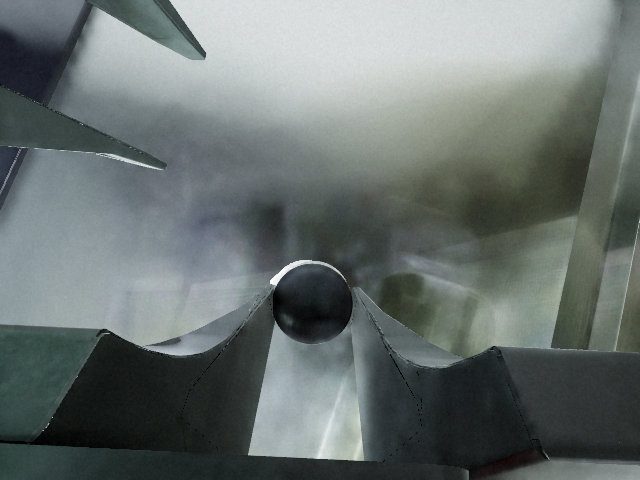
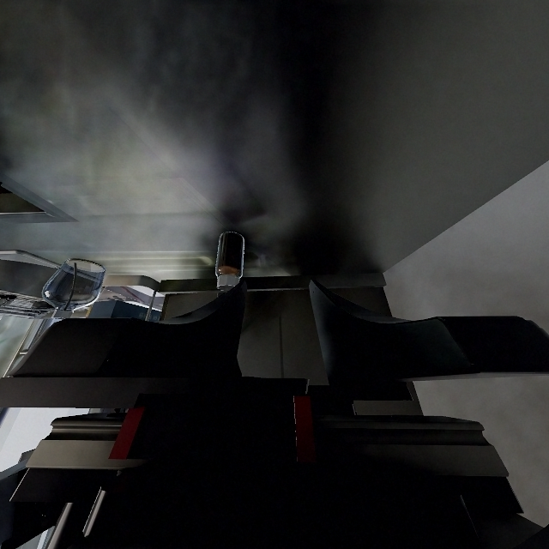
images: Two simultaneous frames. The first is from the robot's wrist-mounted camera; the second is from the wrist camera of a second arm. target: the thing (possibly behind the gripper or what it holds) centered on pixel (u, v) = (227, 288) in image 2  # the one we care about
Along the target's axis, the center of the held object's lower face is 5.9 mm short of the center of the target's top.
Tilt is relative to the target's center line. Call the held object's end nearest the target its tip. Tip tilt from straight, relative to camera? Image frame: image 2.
11° toward the camera.
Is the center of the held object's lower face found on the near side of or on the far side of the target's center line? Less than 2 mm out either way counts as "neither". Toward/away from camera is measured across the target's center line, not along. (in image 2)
far side
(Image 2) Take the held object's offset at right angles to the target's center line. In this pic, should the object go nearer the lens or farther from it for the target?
Nearer
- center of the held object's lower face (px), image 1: [313, 297]
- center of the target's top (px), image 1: [295, 293]
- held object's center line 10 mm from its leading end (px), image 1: [312, 300]
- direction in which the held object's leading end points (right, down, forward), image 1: [0.01, 0.02, 1.00]
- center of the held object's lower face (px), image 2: [230, 294]
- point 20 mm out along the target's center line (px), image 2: [226, 301]
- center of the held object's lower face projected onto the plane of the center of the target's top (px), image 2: [230, 290]
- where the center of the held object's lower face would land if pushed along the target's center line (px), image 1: [315, 297]
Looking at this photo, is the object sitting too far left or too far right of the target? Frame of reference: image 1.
It's sitting too far right.
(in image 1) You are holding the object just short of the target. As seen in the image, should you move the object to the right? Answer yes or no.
No
